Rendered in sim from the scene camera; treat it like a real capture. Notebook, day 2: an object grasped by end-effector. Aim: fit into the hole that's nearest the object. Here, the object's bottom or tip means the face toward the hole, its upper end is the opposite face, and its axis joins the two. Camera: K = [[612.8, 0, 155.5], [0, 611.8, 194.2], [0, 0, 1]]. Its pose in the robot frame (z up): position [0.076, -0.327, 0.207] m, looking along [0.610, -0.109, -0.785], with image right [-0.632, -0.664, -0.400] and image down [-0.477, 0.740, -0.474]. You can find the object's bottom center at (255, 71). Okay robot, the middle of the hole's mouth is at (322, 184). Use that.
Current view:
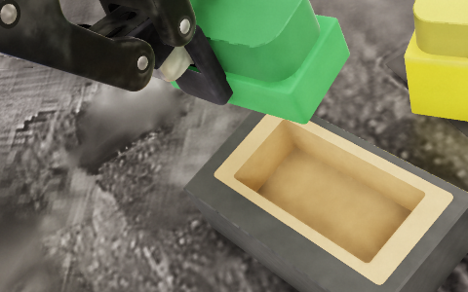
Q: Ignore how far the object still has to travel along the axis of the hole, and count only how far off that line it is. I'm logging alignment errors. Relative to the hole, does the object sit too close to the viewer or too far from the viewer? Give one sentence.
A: It sits too far from the viewer.

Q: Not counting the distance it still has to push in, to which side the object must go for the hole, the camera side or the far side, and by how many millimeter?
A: To the camera side, 39.7 mm.

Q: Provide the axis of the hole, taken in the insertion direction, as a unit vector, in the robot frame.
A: [0.00, 0.00, -1.00]

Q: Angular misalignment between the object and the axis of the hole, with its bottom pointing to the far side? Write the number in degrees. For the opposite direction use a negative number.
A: -2

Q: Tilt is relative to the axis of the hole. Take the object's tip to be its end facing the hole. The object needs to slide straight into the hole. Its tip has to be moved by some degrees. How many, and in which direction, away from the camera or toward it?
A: 2 degrees, away from the camera.

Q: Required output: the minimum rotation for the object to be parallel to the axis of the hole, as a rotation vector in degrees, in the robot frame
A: [3, -4, 0]

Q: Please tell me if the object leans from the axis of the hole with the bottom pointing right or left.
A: Right

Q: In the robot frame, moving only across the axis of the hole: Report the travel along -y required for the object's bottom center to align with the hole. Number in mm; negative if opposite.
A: -15.6

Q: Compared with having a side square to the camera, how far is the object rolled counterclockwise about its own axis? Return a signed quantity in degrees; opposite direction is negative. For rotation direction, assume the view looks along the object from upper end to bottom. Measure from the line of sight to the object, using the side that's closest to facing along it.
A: 36

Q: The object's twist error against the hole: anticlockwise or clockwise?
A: The twist error is anticlockwise.
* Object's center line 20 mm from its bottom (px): (234, 35)
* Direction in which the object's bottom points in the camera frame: [0.47, 0.47, 0.75]
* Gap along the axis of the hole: 27.4 mm
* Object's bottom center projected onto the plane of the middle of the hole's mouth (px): (273, 113)
